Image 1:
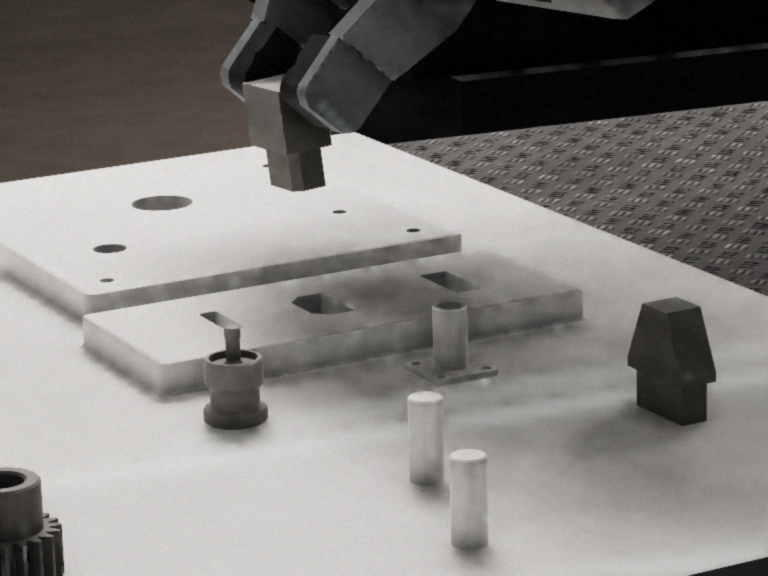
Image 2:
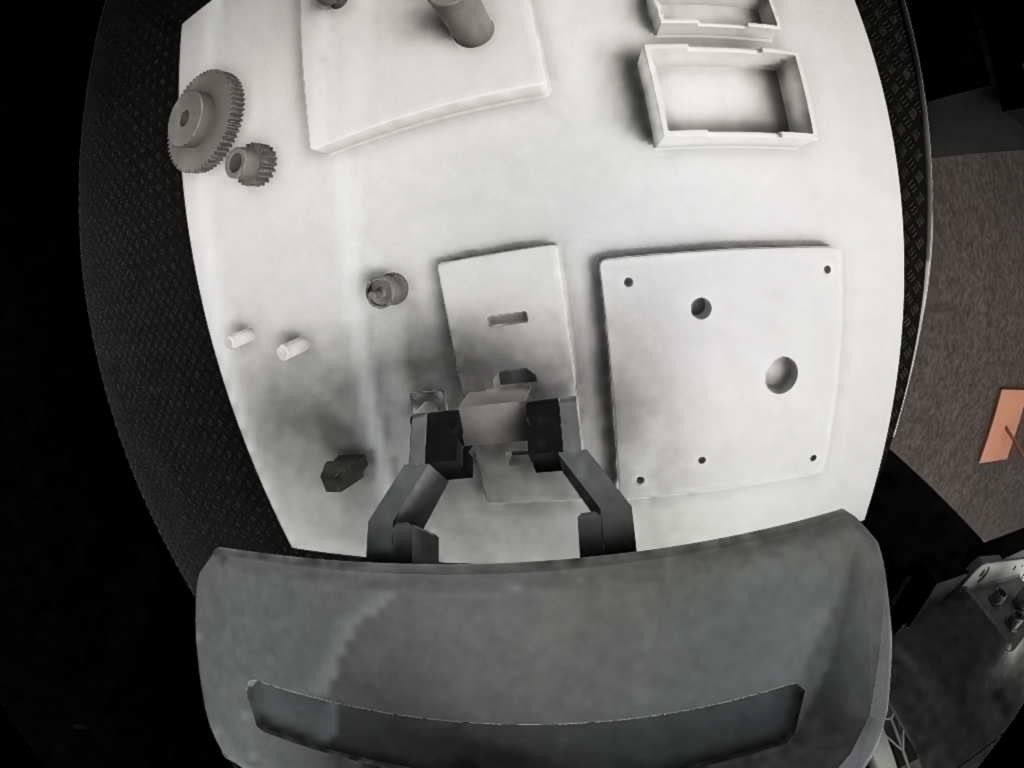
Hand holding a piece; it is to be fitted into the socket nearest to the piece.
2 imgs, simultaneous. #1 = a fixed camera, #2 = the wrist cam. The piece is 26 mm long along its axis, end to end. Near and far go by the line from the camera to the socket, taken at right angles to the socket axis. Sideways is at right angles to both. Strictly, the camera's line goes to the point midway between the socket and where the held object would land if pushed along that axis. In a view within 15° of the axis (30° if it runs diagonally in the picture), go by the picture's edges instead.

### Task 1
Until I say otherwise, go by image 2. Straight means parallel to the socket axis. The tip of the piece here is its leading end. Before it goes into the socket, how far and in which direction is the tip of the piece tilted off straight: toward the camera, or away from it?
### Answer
6° away from the camera
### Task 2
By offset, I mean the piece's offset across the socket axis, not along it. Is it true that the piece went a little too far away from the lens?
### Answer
No
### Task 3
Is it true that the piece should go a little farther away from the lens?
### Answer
Yes
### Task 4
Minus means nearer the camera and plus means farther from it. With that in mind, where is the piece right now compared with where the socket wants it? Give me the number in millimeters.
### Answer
-4.7 mm
